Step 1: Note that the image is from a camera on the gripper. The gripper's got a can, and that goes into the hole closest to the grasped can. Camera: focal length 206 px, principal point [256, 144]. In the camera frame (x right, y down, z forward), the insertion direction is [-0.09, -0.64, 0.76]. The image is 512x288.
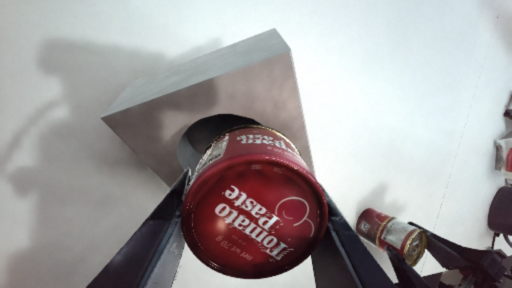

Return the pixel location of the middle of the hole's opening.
[229, 156]
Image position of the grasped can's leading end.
[251, 175]
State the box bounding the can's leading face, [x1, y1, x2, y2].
[199, 124, 303, 219]
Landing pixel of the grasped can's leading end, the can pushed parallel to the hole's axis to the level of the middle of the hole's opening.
[249, 156]
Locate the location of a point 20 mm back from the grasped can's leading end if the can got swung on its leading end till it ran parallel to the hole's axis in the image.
[255, 209]
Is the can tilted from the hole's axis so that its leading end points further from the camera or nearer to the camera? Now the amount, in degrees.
Further, 23°
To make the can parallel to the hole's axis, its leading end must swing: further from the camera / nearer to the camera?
Nearer
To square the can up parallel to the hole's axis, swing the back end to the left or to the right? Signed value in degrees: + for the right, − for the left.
2
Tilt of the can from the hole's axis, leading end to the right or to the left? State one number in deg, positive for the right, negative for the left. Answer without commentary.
2
